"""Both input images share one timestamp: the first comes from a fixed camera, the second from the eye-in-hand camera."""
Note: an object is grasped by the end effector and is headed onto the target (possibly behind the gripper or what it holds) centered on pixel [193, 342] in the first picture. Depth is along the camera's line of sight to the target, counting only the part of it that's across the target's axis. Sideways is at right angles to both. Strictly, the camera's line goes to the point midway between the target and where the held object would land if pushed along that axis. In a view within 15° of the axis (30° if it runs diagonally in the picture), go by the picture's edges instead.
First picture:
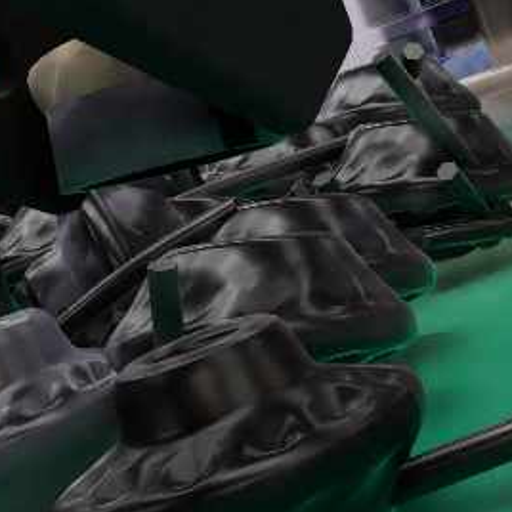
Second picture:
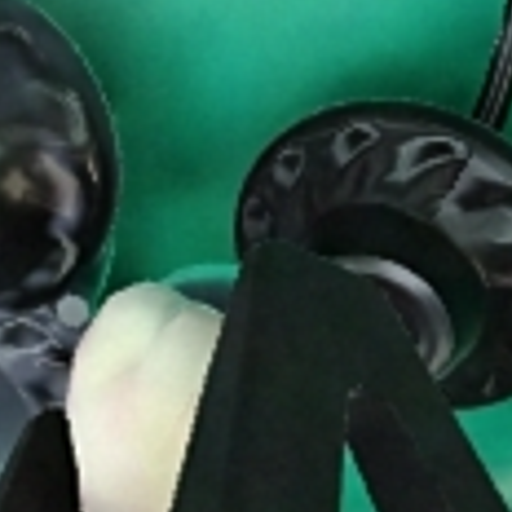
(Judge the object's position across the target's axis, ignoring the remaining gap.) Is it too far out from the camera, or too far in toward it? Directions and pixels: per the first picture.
Too far out from the camera, 7.3 mm.
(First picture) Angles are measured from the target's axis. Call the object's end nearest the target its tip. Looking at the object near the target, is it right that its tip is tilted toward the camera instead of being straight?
Yes
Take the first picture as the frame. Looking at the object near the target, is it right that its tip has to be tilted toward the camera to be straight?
No
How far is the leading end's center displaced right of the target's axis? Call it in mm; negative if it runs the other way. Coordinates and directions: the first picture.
4.9
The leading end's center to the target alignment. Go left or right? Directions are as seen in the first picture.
left
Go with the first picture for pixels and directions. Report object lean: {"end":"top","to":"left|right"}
{"end":"top","to":"right"}
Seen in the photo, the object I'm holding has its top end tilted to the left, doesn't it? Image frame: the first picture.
No
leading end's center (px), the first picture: (174, 167)
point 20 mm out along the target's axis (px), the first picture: (122, 162)
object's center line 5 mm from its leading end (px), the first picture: (163, 122)
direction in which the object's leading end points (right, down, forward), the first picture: [0.23, 0.97, -0.06]
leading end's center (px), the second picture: (242, 379)
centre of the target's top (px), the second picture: (369, 328)
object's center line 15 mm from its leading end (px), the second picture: (166, 459)
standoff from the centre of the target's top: 17.3 mm
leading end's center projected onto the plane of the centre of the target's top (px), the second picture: (303, 279)
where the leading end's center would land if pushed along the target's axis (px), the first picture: (233, 317)
